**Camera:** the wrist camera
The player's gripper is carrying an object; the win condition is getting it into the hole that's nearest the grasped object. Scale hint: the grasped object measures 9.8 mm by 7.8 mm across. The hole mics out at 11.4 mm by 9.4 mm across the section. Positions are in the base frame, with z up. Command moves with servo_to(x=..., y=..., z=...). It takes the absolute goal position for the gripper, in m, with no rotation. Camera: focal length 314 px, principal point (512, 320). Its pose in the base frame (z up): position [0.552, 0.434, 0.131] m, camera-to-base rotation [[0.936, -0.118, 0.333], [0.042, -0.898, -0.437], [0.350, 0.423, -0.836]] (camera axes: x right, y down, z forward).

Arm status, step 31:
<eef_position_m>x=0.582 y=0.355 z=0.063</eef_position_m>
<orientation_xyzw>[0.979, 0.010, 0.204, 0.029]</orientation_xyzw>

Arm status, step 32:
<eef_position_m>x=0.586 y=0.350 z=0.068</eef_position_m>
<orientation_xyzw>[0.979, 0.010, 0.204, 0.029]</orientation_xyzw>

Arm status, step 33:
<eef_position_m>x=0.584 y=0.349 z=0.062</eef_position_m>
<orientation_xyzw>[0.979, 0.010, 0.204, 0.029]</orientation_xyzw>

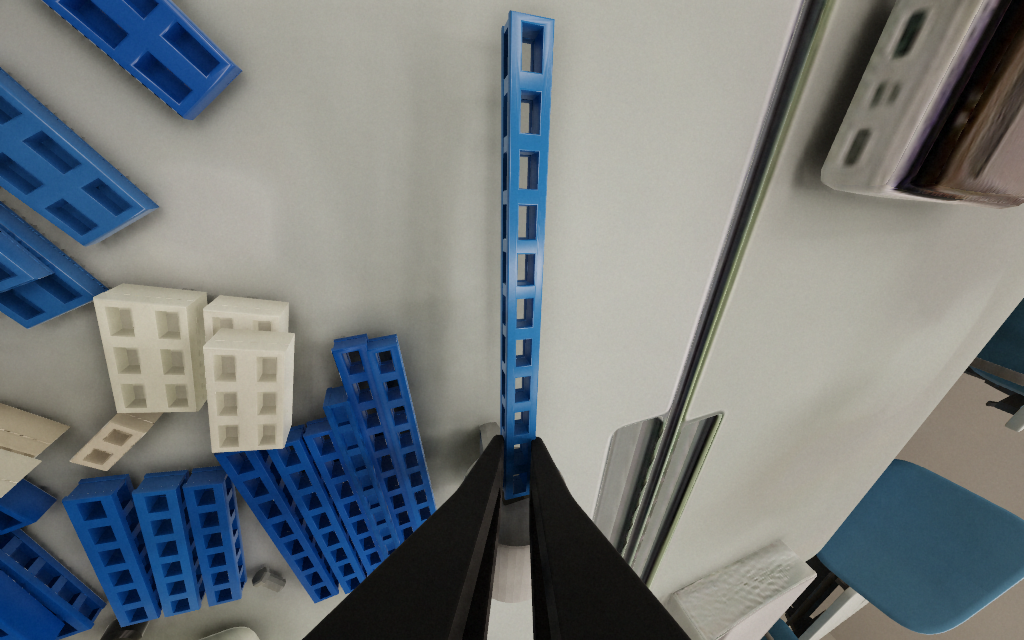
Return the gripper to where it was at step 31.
servo_to(x=0.582, y=0.355, z=0.063)

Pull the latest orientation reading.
[0.979, 0.010, 0.204, 0.029]

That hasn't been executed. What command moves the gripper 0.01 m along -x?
servo_to(x=0.574, y=0.349, z=0.062)

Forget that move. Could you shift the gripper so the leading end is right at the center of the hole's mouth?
servo_to(x=0.585, y=0.345, z=0.059)
